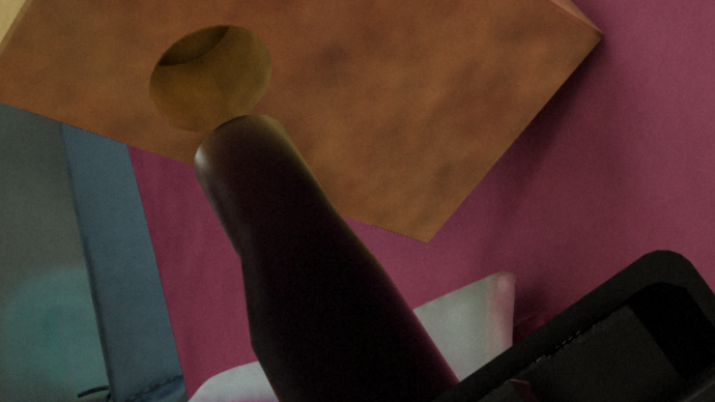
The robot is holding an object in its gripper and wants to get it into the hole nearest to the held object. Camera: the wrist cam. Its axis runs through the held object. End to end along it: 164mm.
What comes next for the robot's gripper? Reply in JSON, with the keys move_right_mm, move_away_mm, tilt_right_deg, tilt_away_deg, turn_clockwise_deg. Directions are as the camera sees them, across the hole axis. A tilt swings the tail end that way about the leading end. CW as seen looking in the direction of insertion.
{"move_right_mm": 1.6, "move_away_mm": -0.6, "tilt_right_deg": 0, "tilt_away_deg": -2, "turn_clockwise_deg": 0}
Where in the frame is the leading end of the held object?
[240, 151]
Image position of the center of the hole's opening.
[211, 80]
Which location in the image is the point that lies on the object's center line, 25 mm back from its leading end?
[292, 249]
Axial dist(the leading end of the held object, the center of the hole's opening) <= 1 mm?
no
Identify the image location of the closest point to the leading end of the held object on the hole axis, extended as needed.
[246, 145]
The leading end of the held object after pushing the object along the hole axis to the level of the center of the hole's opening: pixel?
[205, 86]
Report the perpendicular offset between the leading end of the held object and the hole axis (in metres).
0.002
